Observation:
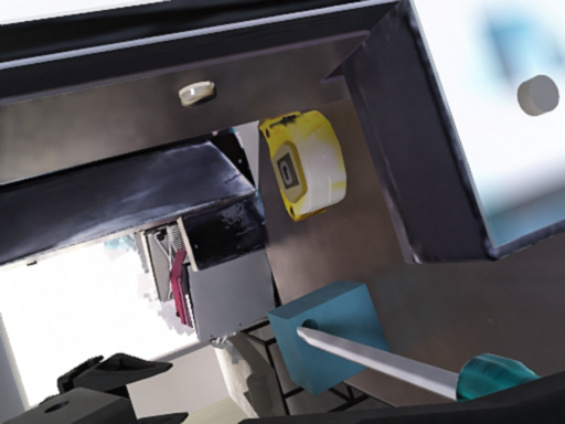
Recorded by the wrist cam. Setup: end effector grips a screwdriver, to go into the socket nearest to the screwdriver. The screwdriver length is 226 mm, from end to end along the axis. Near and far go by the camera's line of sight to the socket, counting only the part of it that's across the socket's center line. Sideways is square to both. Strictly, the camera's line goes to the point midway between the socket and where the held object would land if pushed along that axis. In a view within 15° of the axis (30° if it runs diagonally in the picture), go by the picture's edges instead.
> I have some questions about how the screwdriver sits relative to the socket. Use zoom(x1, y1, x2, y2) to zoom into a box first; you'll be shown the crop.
zoom(230, 270, 350, 390)
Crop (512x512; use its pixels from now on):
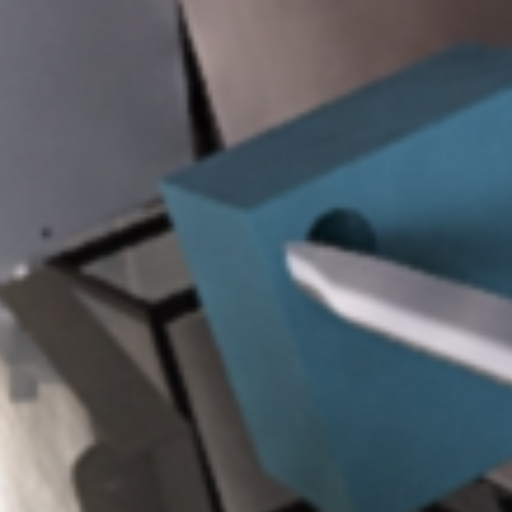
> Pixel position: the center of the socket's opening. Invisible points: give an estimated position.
(341, 249)
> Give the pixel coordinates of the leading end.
(291, 264)
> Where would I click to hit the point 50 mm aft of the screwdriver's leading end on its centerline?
(472, 337)
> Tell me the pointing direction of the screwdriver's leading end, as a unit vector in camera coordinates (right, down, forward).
[-0.34, 0.09, 0.94]
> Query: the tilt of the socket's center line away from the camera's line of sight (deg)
24°
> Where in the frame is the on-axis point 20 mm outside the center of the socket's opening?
(405, 272)
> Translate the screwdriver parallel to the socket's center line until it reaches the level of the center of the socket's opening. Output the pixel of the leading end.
(283, 261)
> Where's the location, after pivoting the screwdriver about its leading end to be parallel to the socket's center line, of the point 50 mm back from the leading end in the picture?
(467, 335)
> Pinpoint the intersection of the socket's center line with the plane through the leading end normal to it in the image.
(350, 253)
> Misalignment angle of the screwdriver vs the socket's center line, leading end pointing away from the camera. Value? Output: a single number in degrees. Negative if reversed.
-1
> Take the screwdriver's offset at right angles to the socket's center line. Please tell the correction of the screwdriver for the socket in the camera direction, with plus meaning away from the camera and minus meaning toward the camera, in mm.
+6.9 mm
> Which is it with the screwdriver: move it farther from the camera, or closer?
Move it farther from the camera, 6.9 mm.
